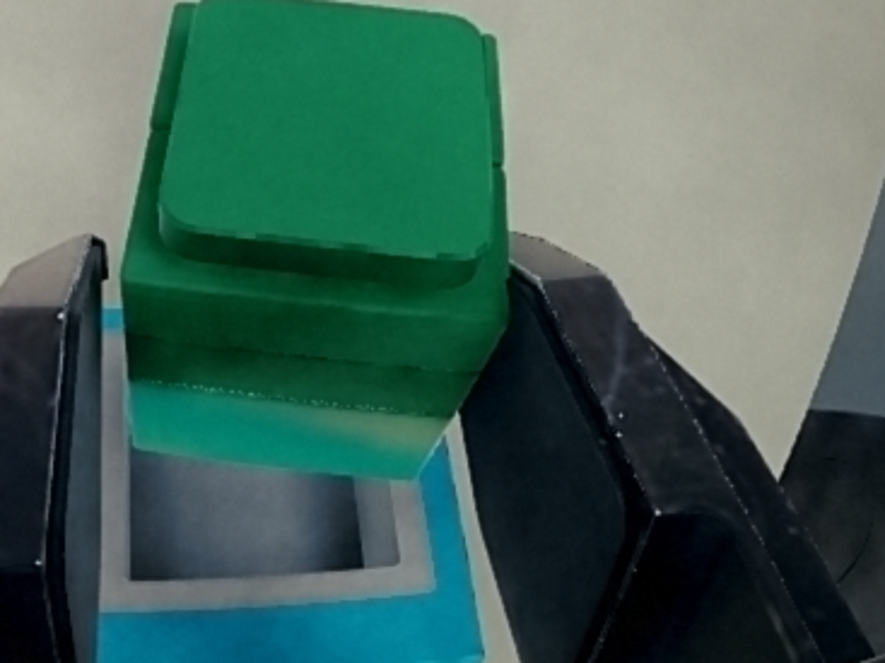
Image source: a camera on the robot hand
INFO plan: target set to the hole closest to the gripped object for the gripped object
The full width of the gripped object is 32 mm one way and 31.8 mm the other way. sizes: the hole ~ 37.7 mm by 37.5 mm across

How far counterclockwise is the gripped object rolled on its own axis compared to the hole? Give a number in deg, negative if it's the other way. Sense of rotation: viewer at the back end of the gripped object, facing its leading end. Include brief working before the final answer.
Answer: Across its leading end, its midline runs from [155, 325] to [423, 355]
Matched to the hole, that would run from [154, 347] to [422, 333]
So it's rolled about 11° clockwise
Answer: -11
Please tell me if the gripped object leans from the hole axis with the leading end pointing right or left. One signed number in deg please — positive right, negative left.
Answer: -1
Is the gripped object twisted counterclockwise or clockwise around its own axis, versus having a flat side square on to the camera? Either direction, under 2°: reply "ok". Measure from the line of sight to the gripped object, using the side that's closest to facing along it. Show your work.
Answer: Across its leading end, its midline runs from [155, 325] to [423, 355]
Square to the camera, that would run from [158, 315] to [422, 366]
So it's rolled about 5° counterclockwise
Answer: Counterclockwise
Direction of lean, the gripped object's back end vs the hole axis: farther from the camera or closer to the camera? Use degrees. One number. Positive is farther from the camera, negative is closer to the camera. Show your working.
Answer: Leading end at [290, 342]
30 mm back along its center line: [319, 199]
If it were straight, that would be at [315, 169]
The difference has a component of 27.9 px closer to the camera
At about 7.87 px/mm, that's 27.9 / 7.87 = 3.5 mm
Its back end leans asin(3.5 / 30) = 7° that way, so its leading end points farther from the camera
Answer: -7
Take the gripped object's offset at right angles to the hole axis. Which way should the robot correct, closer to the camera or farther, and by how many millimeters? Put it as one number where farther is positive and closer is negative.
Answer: +1.5 mm
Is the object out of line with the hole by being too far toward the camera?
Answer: Yes
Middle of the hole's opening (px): [255, 456]
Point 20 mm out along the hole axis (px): [265, 386]
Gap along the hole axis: 33.4 mm
